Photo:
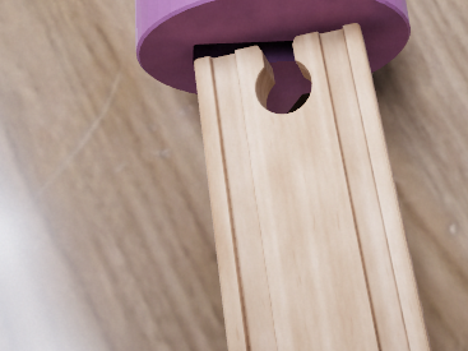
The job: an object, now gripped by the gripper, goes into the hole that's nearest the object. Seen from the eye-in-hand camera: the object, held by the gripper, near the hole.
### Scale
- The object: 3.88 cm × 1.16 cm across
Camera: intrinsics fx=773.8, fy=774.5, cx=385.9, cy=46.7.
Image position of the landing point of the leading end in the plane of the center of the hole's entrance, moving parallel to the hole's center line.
(280, 42)
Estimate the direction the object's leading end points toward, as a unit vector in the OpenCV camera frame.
[-0.21, -0.89, 0.40]
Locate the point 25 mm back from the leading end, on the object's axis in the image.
(298, 150)
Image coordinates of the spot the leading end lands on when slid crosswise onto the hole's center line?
(278, 57)
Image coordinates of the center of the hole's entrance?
(277, 51)
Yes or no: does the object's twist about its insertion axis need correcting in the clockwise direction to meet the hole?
Yes
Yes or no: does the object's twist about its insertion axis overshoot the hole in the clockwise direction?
No
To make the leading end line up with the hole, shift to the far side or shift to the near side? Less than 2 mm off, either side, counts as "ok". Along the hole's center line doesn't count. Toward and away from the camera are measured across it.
Far side
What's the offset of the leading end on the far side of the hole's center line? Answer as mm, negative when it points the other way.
-5.2
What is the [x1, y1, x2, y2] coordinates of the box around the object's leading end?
[192, 20, 364, 76]
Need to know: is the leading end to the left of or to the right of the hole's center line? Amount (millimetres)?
0.8 mm right
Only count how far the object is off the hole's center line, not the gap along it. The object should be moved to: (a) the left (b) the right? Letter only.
a
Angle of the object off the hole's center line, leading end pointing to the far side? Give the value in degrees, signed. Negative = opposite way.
+1
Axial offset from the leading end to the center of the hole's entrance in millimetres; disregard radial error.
1.6 mm
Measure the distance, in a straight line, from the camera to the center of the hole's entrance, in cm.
18.8 cm
